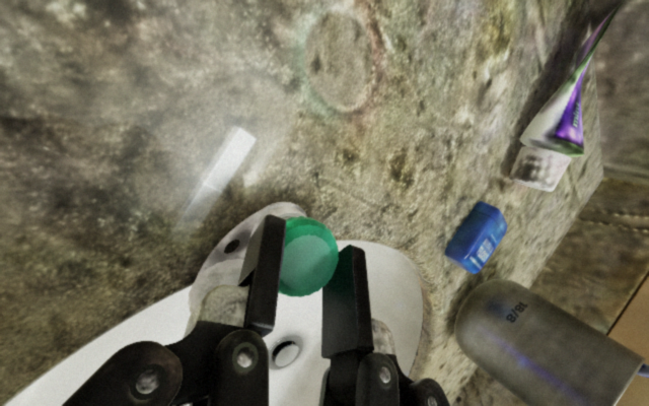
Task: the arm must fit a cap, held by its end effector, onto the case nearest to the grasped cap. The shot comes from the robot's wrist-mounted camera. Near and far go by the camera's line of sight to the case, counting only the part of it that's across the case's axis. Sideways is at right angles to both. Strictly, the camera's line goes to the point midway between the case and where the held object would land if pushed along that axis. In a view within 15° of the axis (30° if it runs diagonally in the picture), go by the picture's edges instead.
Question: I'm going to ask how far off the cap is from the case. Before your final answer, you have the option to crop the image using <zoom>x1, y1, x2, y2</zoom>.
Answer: <zoom>210, 180, 360, 330</zoom>
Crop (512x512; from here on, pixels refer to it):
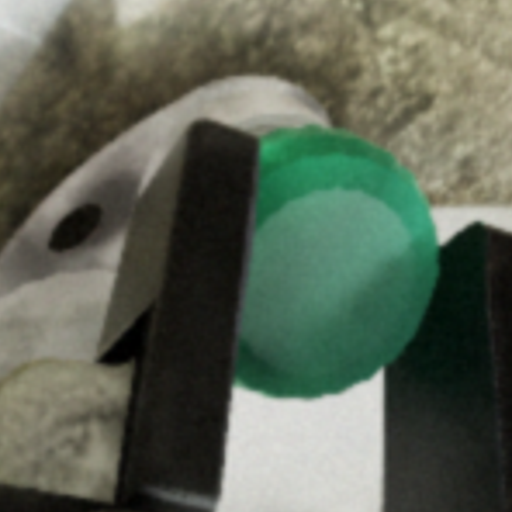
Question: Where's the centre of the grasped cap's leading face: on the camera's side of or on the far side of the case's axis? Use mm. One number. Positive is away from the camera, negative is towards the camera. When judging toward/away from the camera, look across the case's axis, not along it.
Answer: 3
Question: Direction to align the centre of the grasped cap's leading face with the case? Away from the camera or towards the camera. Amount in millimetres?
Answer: 3 mm towards
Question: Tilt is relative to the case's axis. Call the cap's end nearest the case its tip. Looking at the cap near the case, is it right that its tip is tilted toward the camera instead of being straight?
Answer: No
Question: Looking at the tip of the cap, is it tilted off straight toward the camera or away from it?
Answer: Away
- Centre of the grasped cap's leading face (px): (299, 252)
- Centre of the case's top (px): (263, 212)
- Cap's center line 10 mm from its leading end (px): (327, 282)
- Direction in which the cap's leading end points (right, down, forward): [-0.40, -0.16, 0.90]
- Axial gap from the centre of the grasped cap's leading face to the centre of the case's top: 7 mm
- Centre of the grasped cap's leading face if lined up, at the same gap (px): (286, 238)
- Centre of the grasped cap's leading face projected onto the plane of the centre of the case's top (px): (275, 226)
